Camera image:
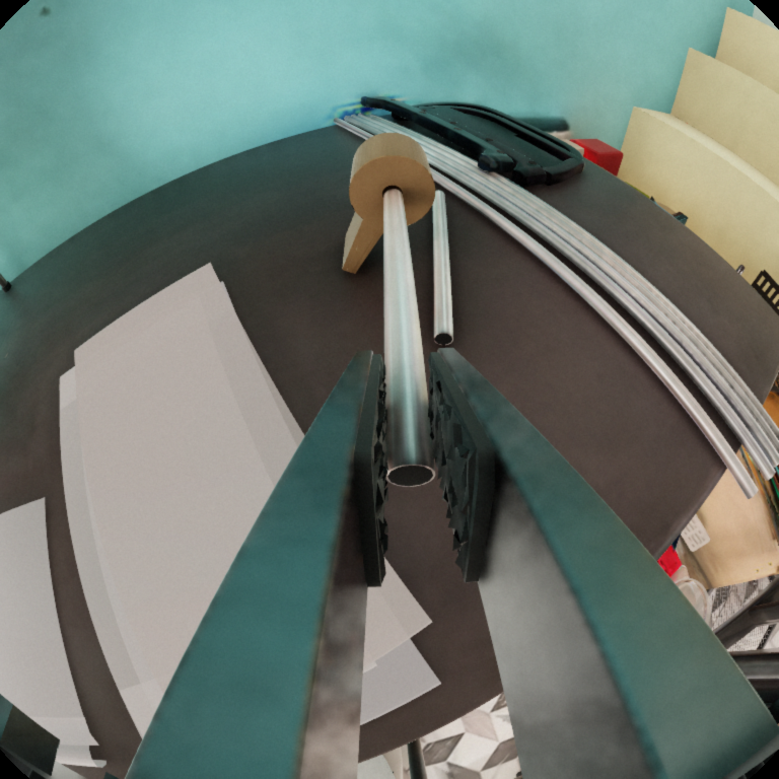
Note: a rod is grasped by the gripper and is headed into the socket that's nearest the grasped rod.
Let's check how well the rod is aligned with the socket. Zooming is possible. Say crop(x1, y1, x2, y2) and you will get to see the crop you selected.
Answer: crop(340, 150, 450, 260)
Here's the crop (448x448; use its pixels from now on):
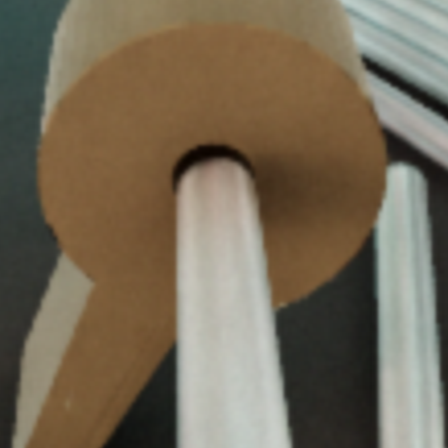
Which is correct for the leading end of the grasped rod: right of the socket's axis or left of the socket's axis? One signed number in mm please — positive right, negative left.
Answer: 0
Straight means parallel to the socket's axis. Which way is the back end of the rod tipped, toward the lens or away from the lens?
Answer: Toward the lens
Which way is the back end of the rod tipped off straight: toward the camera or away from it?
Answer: The back end is tipped toward the camera.
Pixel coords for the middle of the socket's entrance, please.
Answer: (213, 179)
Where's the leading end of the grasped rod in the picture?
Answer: (216, 193)
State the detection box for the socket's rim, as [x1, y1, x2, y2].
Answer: [171, 143, 254, 214]
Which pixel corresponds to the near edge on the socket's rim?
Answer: (210, 143)
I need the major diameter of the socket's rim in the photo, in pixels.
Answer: 83
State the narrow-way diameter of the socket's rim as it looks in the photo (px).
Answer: 70
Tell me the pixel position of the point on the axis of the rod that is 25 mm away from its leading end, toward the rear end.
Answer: (220, 255)
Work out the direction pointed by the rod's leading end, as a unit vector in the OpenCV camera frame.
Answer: [-0.02, -0.76, 0.65]
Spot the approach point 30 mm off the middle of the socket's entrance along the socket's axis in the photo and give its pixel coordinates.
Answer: (220, 281)
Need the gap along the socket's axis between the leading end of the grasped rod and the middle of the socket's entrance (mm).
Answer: 4
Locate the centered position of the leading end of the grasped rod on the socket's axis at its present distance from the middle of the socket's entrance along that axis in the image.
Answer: (214, 193)
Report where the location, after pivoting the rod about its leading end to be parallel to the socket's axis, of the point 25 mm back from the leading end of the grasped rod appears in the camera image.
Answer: (223, 280)
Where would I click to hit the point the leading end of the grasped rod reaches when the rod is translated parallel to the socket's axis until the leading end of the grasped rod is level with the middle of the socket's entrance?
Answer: (215, 180)
